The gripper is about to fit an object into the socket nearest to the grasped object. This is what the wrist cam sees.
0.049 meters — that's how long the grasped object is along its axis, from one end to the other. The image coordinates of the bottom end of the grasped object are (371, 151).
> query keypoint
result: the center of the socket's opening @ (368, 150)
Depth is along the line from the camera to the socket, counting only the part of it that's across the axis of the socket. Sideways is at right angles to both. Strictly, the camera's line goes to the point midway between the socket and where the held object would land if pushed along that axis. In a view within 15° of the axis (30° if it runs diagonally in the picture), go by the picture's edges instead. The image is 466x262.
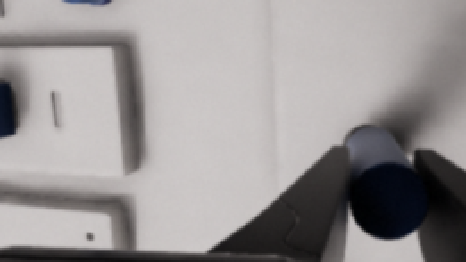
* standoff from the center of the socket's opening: 3 mm
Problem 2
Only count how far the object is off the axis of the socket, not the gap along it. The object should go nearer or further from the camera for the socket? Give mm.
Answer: Further, 1 mm.
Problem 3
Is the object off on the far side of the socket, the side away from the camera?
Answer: No
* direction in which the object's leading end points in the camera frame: [0.01, -0.07, 1.00]
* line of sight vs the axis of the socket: 18°
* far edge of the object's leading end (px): (359, 174)
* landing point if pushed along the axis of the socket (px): (372, 149)
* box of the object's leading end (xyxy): [345, 125, 397, 176]
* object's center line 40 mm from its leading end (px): (386, 188)
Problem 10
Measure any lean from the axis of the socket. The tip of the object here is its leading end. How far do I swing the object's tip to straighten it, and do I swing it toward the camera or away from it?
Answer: 10°, toward the camera
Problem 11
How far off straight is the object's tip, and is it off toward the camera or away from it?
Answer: 10°, away from the camera
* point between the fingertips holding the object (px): (375, 167)
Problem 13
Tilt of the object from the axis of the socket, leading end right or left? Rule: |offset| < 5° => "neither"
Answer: left
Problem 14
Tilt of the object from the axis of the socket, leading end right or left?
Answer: left
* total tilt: 14°
